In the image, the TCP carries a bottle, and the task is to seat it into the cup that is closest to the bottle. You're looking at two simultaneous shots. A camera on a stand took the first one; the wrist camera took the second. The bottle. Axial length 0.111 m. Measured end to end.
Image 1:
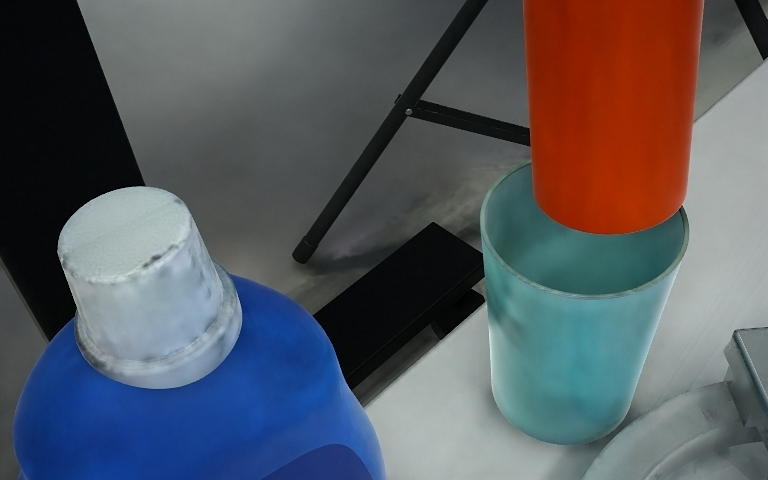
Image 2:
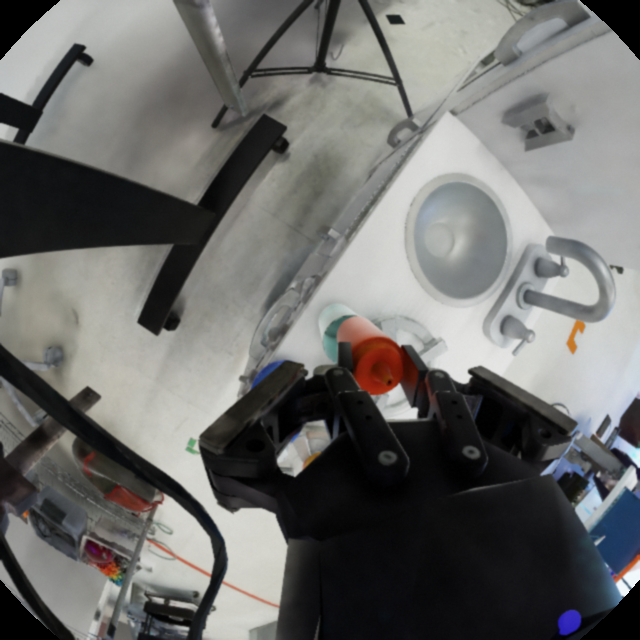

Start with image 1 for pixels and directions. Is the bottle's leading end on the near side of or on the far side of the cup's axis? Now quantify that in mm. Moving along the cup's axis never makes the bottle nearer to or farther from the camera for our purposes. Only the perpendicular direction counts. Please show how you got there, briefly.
Image 1: leading end at [608, 189], cup at [582, 219]
Image 2: leading end at [356, 336], cup at [349, 341]
Let g be the gap along the axis, d the offset away from image 1's camera, and s the offset to the right in image 1
s ≈ 4.7 mm
In image 1 it looks 7.4 mm out along the axis: 0.71 g + 0.7 d - 0.01 s = 7.4
In image 2 it looks -0.4 mm out along the axis: 0.39 g - 0.74 d + 0.55 s = -0.4
Solving: g = 4.3 mm, d = 6.3 mm
=> Far side, 6.3 mm
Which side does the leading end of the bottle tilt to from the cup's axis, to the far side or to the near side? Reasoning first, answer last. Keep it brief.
If it were straight, the bottle would be seen about 47° from end-on
It's seen about 53° from end-on
Its tail end leans 53 - 47 = 6° to the far side, so its leading end points to the near side
=> Near side
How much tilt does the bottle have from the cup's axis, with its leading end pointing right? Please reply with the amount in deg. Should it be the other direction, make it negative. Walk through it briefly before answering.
Leading end at [608, 189]
30 mm back along its center line: [610, 73]
If it were straight, that would be at [625, 82]
The difference has a component of 15.7 px left
At about 4.99 px/mm, that's 15.7 / 4.99 = 3.1 mm
Its tail end leans asin(3.1 / 30) = 6° that way, so its leading end points right
=> 6
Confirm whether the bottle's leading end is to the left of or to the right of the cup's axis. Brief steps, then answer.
Leading end at [608, 189], cup at [582, 219]
Gap along the axis ≈ 4.4 mm
Pushed straight in, it lands at [606, 203]
Its miss has a component of 21.0 px right
Scale that way ≈ 4.45 px/mm
Offset = 21.0 / 4.45 = 4.7 mm
=> Right
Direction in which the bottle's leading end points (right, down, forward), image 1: [0.14, 0.77, 0.63]
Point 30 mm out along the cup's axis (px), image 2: [357, 353]
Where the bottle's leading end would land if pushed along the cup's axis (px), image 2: [355, 334]
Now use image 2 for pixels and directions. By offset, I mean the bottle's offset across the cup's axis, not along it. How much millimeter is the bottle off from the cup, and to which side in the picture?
5.1 mm to the right
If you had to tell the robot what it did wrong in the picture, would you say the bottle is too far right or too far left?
I'd say it's too far right.
